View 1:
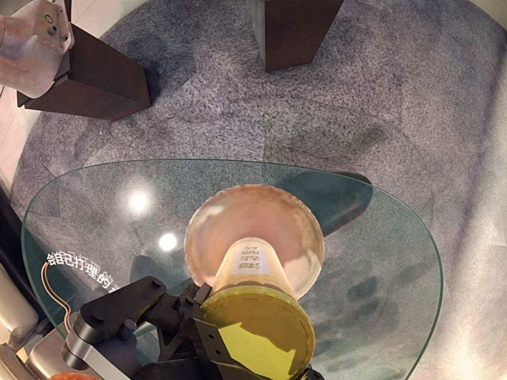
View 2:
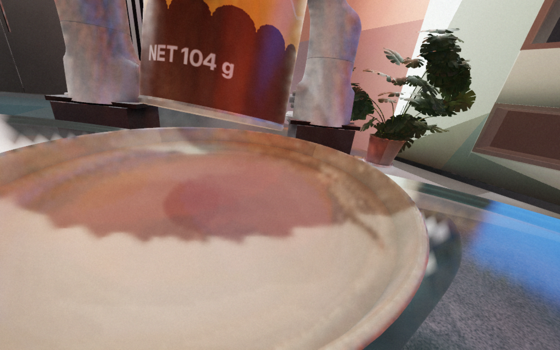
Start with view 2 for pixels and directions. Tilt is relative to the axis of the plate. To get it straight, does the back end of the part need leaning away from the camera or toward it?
Toward the camera

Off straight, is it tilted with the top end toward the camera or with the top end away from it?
Top away

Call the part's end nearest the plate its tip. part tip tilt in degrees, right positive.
-7

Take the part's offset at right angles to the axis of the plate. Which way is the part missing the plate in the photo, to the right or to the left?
It's missing it to the left.
